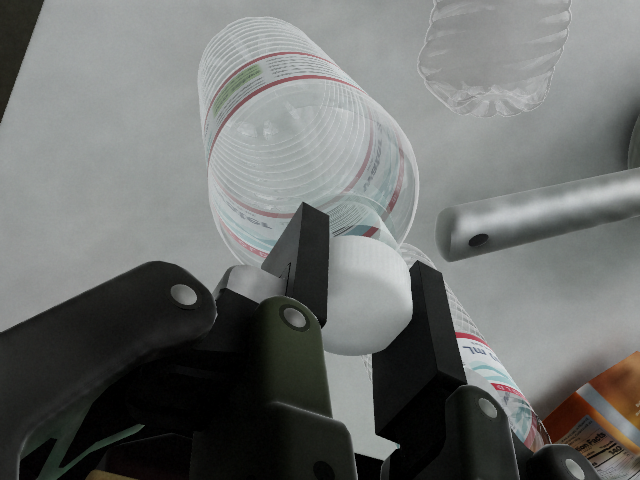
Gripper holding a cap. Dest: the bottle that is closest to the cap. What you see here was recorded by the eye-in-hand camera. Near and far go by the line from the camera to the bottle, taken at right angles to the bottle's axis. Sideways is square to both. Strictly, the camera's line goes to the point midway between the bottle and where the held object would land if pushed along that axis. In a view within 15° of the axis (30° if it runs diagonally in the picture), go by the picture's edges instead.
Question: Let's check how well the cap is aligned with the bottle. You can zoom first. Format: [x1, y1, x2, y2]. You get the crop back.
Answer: [190, 140, 440, 390]
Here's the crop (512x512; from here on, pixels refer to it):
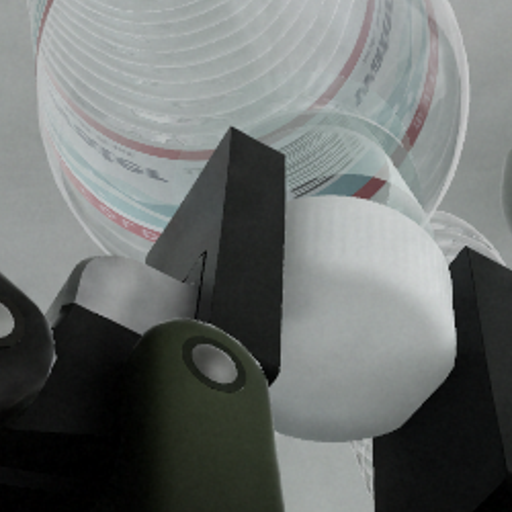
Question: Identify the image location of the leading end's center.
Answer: (330, 293)
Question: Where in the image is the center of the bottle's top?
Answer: (312, 220)
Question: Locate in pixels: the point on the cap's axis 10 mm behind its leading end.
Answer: (329, 352)
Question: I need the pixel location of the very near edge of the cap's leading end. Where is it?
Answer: (287, 201)
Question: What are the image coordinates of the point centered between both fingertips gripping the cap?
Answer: (327, 266)
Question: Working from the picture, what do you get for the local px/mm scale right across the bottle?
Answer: 8.2
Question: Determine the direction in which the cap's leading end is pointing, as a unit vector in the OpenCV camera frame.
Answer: [0.05, -0.58, 0.81]
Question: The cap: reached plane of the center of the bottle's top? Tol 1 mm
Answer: no
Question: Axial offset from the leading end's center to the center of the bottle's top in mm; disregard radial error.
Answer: 11.3 mm
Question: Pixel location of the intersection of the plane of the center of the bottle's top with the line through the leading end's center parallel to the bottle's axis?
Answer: (308, 244)
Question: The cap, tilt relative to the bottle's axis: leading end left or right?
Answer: right
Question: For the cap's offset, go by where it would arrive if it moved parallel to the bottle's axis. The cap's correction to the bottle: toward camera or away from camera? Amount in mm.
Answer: Toward camera, 2.9 mm.
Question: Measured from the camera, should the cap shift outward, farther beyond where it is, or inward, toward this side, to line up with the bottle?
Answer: Inward
